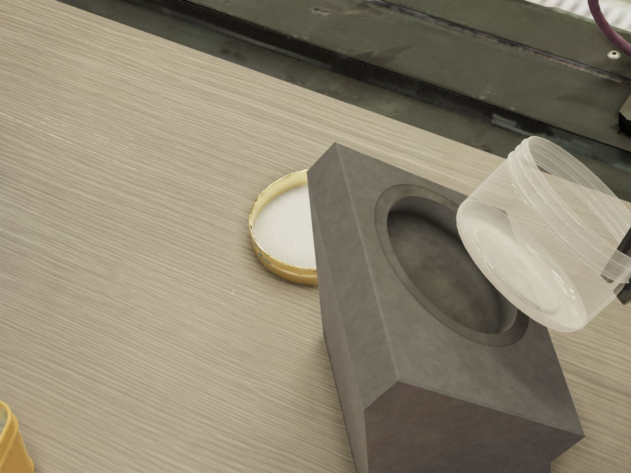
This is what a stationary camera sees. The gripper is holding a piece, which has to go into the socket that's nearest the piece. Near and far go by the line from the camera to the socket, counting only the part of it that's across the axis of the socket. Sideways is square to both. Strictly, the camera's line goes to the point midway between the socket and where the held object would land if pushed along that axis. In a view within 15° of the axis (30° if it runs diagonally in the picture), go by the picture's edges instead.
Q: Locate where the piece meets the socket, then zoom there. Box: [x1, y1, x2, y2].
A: [291, 133, 631, 473]
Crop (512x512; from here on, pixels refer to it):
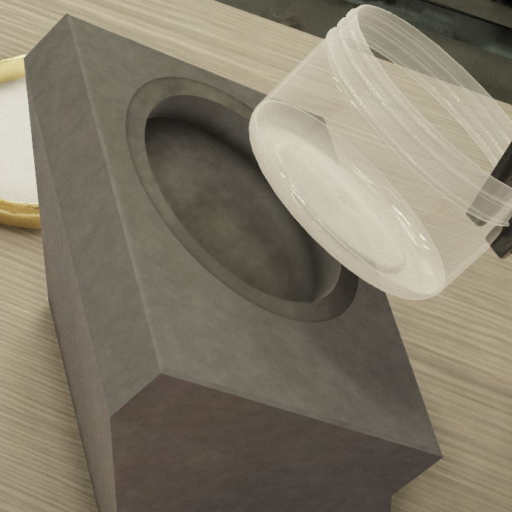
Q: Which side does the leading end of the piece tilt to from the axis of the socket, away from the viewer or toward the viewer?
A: Toward
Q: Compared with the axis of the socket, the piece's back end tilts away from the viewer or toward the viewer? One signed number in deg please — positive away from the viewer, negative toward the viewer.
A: 10
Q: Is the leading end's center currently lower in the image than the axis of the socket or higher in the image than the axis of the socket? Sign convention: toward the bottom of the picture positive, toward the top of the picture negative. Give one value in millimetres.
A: 23
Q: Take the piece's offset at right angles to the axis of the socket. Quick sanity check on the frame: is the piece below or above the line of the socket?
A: Below
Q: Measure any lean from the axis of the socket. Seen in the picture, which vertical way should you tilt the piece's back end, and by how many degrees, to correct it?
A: Down, 2°
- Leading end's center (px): [335, 210]
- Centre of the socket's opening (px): [244, 196]
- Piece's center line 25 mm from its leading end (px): [390, 157]
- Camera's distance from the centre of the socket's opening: 70.8 cm
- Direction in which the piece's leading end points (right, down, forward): [-0.64, 0.67, 0.38]
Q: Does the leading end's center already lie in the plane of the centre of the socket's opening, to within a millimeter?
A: No
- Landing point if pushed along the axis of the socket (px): [289, 249]
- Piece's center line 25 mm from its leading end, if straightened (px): [389, 163]
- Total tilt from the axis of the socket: 11°
